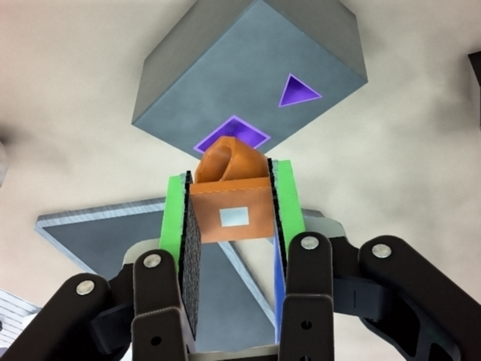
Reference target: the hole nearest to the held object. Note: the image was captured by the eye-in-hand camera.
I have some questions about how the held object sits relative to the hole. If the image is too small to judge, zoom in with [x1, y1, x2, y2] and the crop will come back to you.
[130, 40, 350, 260]
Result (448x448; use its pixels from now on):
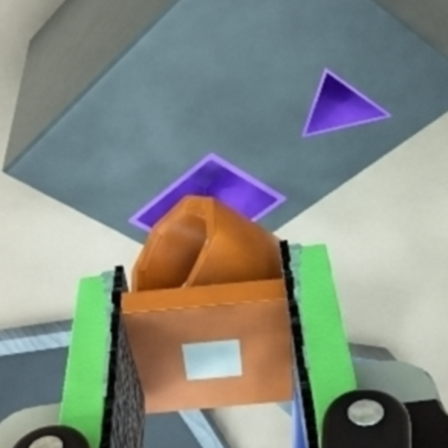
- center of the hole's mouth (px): (206, 209)
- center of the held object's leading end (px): (204, 230)
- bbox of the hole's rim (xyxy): [135, 159, 278, 254]
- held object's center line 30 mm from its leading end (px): (211, 345)
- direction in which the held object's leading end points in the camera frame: [-0.06, -0.72, 0.69]
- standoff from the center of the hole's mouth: 12.9 mm
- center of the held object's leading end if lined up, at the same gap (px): (203, 257)
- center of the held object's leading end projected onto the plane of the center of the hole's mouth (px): (206, 182)
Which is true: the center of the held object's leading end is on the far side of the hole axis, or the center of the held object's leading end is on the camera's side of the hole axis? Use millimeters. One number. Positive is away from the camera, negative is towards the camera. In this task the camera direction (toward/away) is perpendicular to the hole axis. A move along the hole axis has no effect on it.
-8.7
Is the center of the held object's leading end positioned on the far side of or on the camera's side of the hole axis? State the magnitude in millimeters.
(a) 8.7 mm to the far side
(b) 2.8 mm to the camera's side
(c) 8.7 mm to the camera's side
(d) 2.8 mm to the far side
c
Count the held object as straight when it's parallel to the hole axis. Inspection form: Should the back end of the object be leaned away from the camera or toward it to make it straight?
The back end should be leaned 8° away from the camera.
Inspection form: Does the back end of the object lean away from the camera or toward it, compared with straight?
The back end leans 8° toward the camera.
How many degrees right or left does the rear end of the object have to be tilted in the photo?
4° left.
